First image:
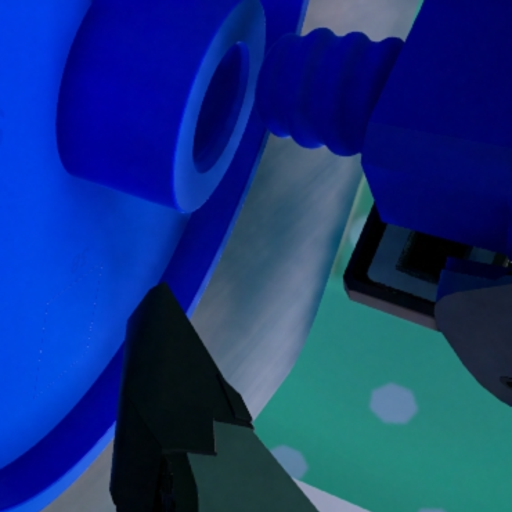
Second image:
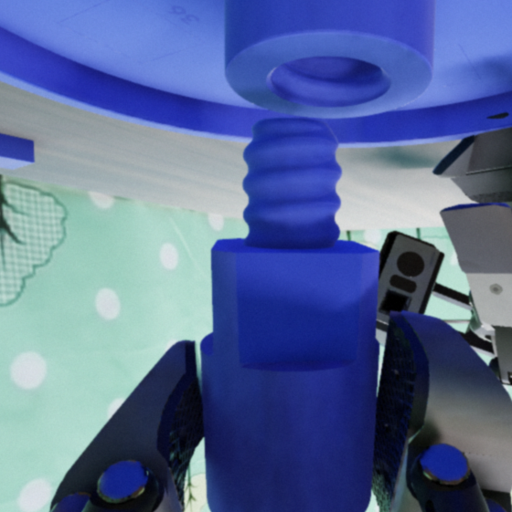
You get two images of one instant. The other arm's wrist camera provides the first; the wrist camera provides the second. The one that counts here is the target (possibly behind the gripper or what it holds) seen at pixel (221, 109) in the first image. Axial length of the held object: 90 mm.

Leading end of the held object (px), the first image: (272, 79)
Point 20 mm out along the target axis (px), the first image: (321, 136)
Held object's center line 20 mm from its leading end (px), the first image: (376, 98)
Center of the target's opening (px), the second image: (329, 85)
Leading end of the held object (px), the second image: (292, 123)
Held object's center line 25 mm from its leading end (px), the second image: (291, 239)
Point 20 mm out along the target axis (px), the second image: (327, 181)
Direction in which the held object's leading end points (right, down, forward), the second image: [0.02, -0.97, -0.25]
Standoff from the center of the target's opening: 0.77 cm
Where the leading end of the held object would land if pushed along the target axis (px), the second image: (292, 87)
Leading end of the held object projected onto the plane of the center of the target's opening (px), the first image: (234, 69)
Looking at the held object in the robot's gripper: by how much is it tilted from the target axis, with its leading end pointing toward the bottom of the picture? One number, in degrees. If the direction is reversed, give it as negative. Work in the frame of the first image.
3
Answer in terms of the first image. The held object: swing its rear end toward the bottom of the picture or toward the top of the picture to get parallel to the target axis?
Down
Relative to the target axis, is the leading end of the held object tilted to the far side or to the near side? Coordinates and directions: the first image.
Far side
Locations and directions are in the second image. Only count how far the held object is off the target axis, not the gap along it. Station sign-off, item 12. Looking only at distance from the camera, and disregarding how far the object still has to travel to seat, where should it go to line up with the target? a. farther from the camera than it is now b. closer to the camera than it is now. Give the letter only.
b
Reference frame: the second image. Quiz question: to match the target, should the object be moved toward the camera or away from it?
Toward it
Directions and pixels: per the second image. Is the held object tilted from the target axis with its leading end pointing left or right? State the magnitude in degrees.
0°
